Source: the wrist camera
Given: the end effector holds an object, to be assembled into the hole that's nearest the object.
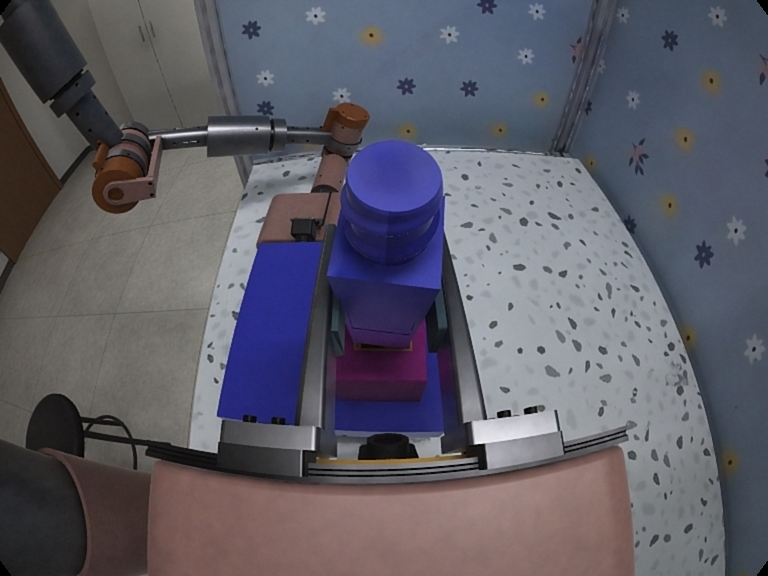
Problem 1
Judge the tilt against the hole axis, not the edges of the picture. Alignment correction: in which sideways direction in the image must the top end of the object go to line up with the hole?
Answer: Left
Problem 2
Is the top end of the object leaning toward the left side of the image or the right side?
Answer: Right side
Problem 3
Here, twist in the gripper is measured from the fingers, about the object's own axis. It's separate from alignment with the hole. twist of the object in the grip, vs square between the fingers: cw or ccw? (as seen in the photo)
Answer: cw
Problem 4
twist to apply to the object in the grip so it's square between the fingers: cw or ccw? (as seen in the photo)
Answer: ccw
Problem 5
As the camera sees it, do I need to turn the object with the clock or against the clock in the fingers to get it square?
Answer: against
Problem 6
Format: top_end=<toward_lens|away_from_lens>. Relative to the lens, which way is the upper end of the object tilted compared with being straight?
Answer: top_end=toward_lens
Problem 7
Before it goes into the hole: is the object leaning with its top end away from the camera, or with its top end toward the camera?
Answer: toward
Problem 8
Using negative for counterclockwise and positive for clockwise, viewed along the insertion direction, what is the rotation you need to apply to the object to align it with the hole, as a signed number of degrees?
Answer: -5.7°
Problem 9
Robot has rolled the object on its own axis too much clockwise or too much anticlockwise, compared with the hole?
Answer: clockwise
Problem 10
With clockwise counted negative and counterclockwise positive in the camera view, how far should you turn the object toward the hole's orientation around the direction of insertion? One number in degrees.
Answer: +5.7°
